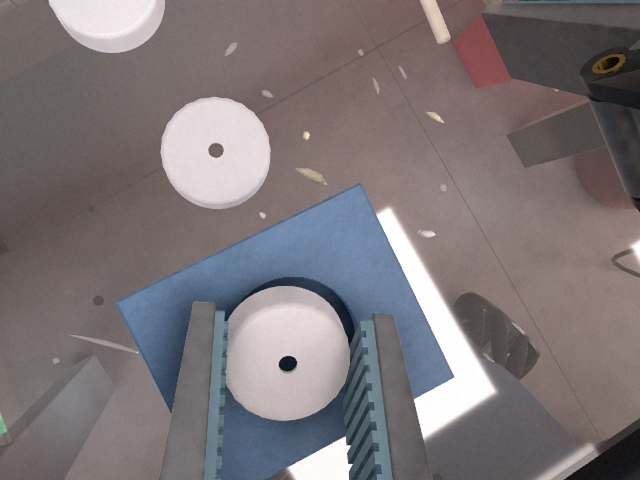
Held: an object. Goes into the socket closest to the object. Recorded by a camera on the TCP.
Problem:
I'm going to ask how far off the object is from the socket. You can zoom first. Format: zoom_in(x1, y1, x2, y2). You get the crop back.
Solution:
zoom_in(160, 140, 450, 430)
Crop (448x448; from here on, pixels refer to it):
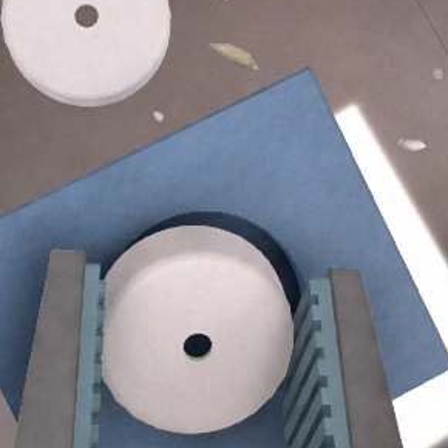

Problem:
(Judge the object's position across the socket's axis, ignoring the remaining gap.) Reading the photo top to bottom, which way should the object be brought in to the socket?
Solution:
Toward the bottom

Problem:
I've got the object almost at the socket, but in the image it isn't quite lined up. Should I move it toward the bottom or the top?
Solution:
bottom

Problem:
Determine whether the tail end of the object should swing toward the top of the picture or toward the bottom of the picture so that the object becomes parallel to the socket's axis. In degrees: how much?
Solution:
Up, 14.4°

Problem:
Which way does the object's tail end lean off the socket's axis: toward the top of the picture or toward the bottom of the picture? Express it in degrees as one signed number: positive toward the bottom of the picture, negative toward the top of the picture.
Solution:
14.4
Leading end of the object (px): (191, 317)
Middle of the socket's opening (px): (205, 317)
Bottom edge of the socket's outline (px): (205, 423)
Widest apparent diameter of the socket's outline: 214 px
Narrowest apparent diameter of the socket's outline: 208 px
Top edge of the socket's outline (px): (205, 211)
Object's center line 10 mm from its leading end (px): (196, 342)
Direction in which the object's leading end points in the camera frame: [-0.14, -0.23, 0.96]

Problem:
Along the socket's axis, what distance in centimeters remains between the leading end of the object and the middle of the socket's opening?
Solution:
Hard to tell from nearly end-on: probably 0.00 to 1.30 cm. A side view would settle it.
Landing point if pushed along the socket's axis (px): (188, 312)
